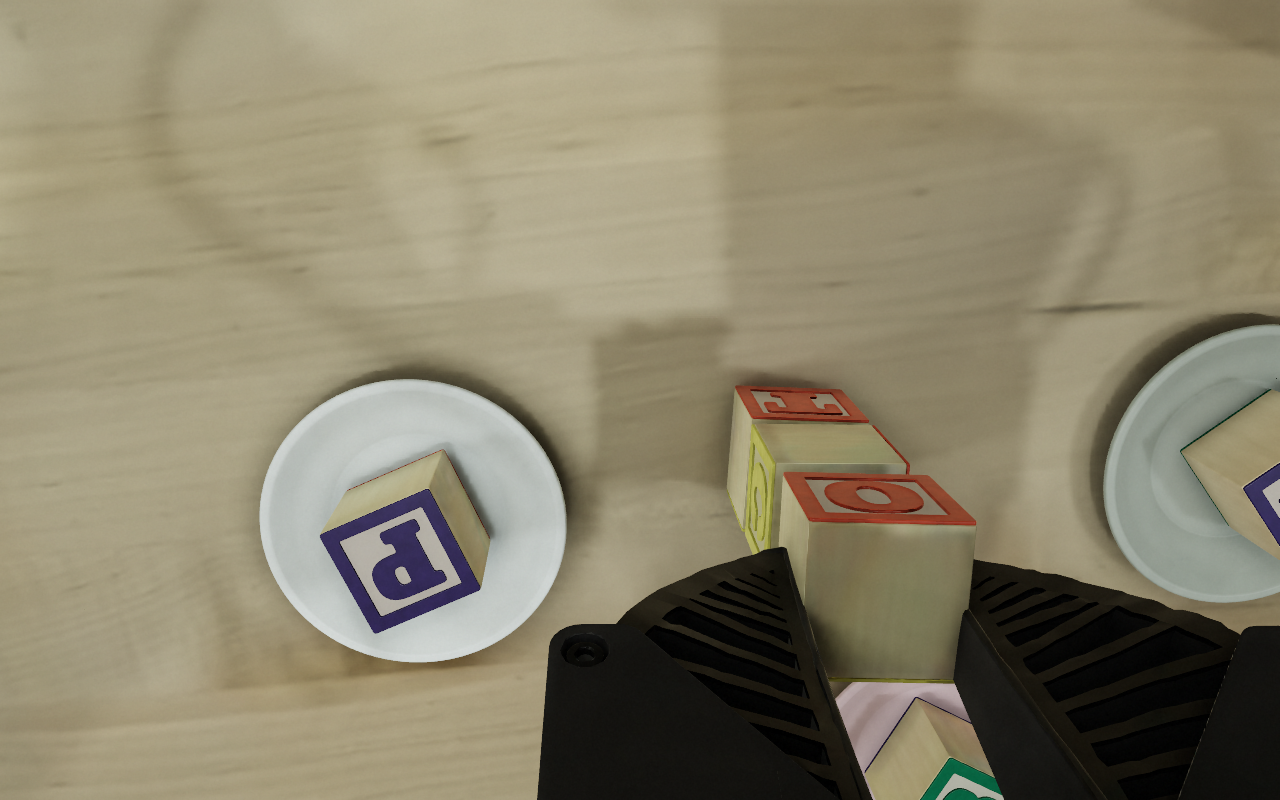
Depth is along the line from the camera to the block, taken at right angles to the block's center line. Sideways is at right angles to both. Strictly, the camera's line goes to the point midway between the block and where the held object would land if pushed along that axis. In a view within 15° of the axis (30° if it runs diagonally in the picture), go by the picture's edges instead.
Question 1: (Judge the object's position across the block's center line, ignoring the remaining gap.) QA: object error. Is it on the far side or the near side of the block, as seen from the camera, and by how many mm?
Near side, 4.4 mm
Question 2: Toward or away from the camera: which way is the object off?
Toward the camera
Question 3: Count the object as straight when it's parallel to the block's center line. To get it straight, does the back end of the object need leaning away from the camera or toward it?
Away from the camera
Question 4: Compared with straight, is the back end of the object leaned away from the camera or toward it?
Toward the camera
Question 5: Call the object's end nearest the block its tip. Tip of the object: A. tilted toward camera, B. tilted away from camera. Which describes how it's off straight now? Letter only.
B
